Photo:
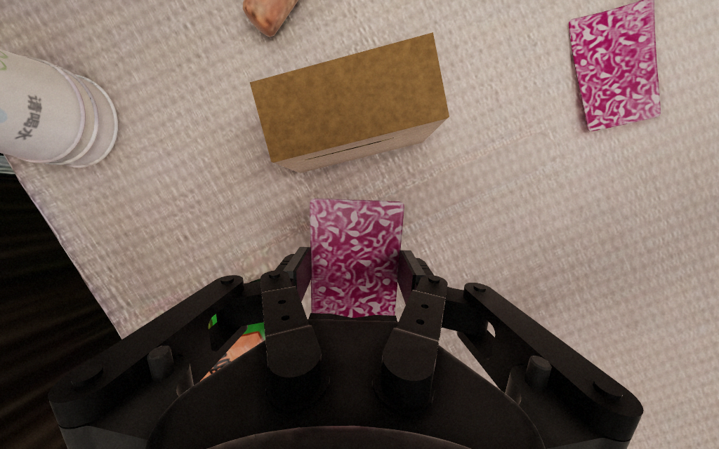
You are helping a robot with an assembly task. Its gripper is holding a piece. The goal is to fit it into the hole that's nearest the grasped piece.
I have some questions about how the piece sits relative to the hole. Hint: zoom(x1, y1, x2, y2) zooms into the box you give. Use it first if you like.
zoom(170, 90, 460, 380)
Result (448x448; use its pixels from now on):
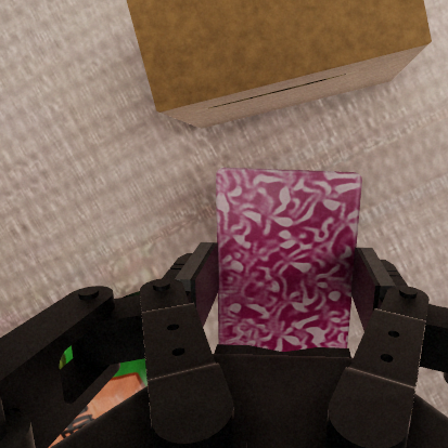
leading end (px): (289, 169)
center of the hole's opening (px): (276, 91)
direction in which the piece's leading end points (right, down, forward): [0.04, -0.96, -0.26]
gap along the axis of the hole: 32 mm
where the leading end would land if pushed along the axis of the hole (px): (269, 86)
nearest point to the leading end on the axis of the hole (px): (294, 168)
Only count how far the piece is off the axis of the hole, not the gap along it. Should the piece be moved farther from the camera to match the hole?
Yes
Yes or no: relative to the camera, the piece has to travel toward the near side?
No
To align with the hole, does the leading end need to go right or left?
right
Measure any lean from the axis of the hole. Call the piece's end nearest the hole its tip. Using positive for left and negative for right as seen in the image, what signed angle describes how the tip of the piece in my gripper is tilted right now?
-15°
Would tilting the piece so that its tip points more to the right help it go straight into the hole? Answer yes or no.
no
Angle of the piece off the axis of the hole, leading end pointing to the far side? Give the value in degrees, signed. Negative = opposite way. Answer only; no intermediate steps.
-10
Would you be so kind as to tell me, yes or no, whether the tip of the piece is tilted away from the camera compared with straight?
No
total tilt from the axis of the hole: 18°
